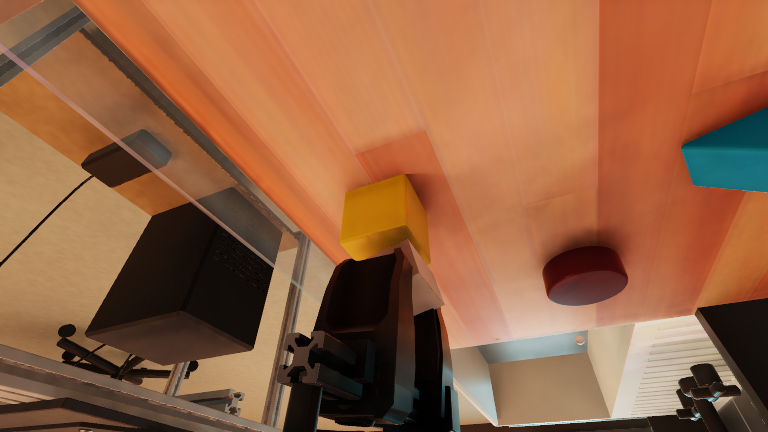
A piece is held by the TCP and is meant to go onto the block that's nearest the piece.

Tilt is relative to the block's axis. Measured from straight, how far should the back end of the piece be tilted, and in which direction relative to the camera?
2°, away from the camera
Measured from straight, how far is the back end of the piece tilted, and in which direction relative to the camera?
2°, toward the camera
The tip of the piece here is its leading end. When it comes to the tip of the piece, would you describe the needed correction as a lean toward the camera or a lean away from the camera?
Toward
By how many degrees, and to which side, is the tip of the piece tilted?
13° to the left
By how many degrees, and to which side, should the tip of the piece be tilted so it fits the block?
13° to the right
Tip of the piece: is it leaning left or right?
Left.
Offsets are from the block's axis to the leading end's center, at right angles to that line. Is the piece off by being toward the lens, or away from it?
Toward the lens, 3 mm.
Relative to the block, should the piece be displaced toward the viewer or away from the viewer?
Away from the viewer
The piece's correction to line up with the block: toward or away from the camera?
Away
